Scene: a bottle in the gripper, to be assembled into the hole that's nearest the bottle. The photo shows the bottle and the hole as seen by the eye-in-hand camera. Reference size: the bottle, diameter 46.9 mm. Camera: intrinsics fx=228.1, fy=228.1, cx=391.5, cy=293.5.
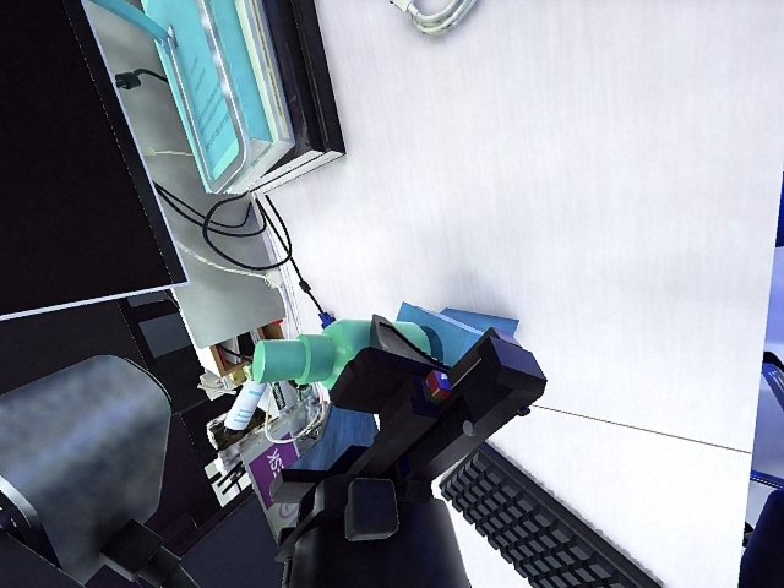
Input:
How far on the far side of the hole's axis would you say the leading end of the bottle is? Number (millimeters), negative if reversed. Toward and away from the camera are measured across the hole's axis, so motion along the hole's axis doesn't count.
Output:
0.1
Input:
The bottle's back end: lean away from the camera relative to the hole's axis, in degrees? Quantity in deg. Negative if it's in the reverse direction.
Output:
-7
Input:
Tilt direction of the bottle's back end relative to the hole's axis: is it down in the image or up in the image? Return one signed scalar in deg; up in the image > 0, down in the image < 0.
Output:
-9
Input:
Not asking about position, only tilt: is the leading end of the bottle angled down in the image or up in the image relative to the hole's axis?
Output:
up
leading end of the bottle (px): [408, 350]
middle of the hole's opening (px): [418, 356]
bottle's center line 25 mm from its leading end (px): [386, 352]
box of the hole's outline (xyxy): [399, 325, 443, 389]
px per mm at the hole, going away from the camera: 0.8
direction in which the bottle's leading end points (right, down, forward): [0.72, 0.12, 0.68]
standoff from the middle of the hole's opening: 12.1 mm
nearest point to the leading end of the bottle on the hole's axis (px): [408, 354]
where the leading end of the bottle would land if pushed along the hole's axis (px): [419, 352]
